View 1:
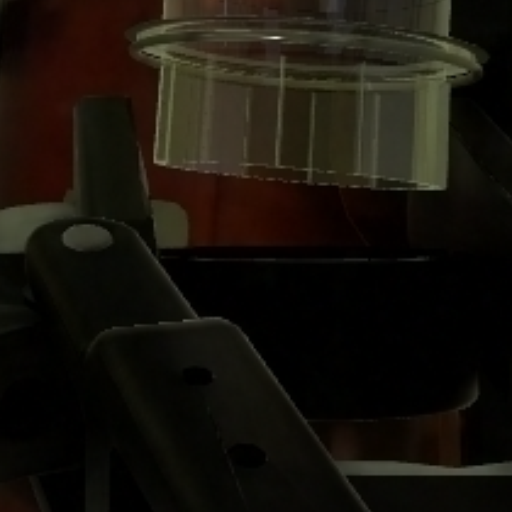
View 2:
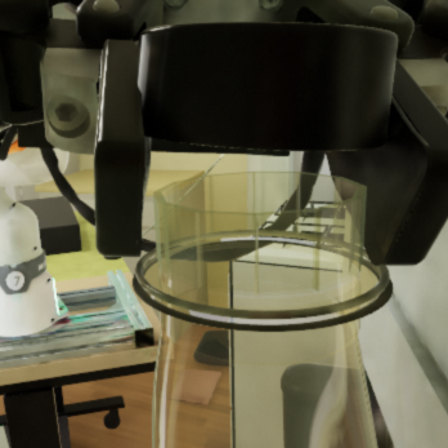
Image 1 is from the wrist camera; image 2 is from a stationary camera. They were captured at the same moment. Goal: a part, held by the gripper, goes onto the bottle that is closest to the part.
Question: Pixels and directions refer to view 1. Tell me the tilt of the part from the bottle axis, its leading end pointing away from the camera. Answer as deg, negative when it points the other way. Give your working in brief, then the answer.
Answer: If it were straight, the part would be seen about 90° from end-on
It's seen about 93° from end-on
Its rear end leans 93 - 90 = 3° farther from the camera, so its leading end points closer to the camera
Final answer: -3

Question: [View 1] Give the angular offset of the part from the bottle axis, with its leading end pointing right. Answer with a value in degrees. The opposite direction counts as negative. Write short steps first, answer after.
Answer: Leading end at (293, 251)
10 mm back along its center line: (297, 339)
If it were straight, that would be at (288, 338)
The difference has a component of 8.4 px right
At about 8.8 px/mm, that's 8.4 / 8.8 = 1.0 mm
Its rear end leans asin(1.0 / 10) = 6° that way, so its leading end points left
Final answer: -6
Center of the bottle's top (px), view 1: (293, 175)
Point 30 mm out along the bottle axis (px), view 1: (279, 435)
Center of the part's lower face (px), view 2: (252, 135)
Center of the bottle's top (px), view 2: (254, 189)
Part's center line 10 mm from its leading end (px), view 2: (258, 72)
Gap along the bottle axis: 8.9 mm
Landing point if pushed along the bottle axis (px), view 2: (252, 187)
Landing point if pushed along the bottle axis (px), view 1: (298, 175)
